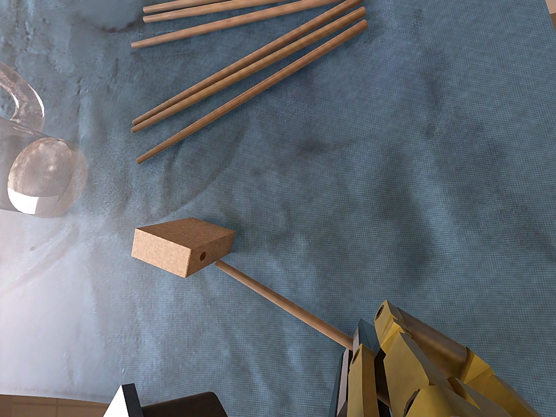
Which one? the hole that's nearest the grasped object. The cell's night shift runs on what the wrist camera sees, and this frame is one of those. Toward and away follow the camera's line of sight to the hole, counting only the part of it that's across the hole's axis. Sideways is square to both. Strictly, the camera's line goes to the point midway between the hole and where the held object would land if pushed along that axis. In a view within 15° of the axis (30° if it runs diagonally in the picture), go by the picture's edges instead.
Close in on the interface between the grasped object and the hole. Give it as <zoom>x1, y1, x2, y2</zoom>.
<zoom>160, 210, 260, 310</zoom>
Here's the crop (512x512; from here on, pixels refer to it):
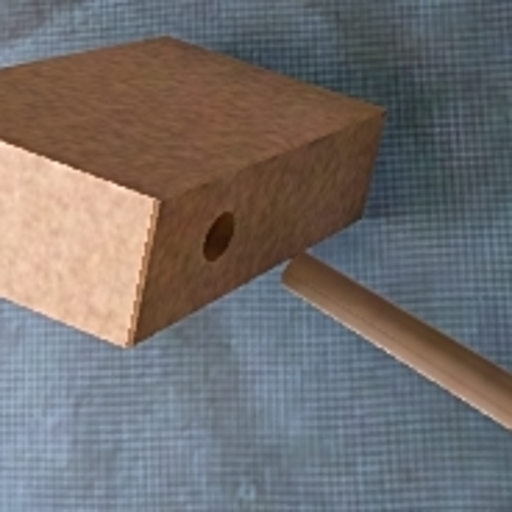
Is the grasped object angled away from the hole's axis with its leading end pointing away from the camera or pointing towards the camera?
towards
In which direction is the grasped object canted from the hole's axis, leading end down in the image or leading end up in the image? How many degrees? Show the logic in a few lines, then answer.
Leading end at (290, 266)
20 mm back along its center line: (419, 344)
If it were straight, that would be at (426, 317)
The difference has a component of 28.1 px down in the image
At about 8.16 px/mm, that's 28.1 / 8.16 = 3.4 mm
Its rear end leans asin(3.4 / 20) = 10° that way, so its leading end points up in the image
So: 10 deg up
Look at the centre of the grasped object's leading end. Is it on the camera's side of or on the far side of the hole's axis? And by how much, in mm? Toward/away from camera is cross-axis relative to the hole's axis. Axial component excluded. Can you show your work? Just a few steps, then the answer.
Leading end at (290, 266), hole at (219, 236)
Gap along the axis ≈ 6.7 mm
Pushed straight in, it lands at (246, 249)
Its miss has a component of 30.1 px away from the camera
Scale that way ≈ 3.48 px/mm
Offset = 30.1 / 3.48 = 8.6 mm
So: 8.6 mm to the far side
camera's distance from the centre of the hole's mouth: 17.0 cm
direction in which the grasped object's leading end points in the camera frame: [-0.87, -0.48, 0.15]
